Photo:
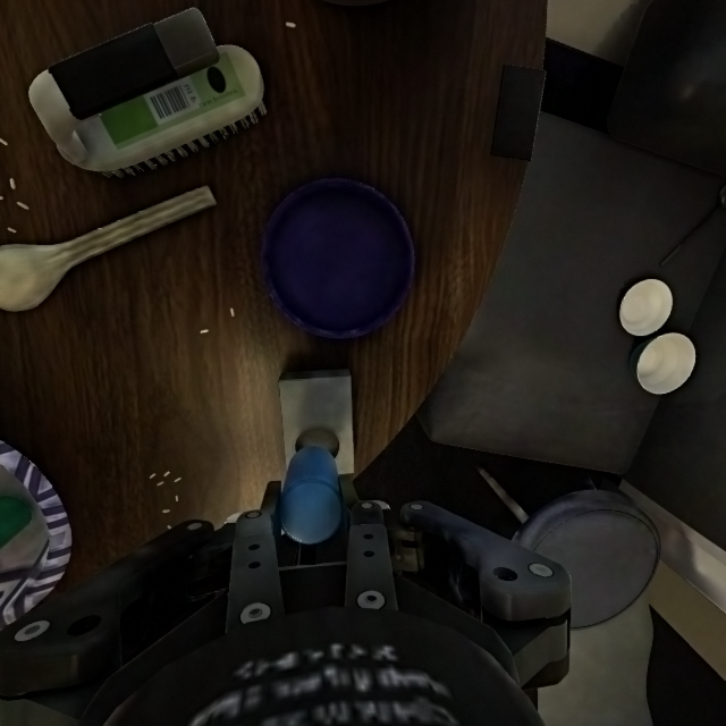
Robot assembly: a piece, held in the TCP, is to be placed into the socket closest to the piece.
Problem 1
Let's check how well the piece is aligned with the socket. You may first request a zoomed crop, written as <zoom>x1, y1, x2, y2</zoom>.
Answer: <zoom>180, 420, 410, 650</zoom>
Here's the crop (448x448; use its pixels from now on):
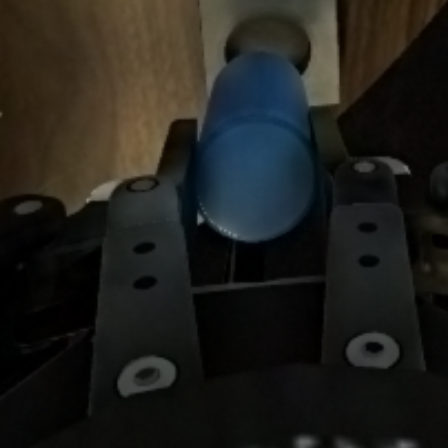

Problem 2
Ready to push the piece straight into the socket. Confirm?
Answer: Not yet. Swing the piece's back end 12.4 degrees to the far side, pivoting on its leading end. Move the piece 2.6 mm right and 2.3 mm to the near side. Then slide it straight in.

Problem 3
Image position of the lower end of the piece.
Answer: (258, 96)

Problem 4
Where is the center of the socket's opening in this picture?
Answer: (268, 52)

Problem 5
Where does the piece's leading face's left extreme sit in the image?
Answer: (210, 97)

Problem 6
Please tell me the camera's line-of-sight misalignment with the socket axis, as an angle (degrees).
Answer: 26.7

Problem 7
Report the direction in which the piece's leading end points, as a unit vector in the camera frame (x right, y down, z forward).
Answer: [-0.13, -0.02, 0.99]

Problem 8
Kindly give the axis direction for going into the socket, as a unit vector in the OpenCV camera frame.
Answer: [-0.11, -0.23, 0.97]

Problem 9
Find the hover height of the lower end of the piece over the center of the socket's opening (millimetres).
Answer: 25.7

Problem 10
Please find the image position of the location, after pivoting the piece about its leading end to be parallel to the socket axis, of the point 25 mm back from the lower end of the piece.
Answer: (256, 143)

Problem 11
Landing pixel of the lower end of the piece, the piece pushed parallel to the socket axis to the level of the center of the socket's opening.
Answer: (260, 58)

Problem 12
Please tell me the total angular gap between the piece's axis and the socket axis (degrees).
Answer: 12.4
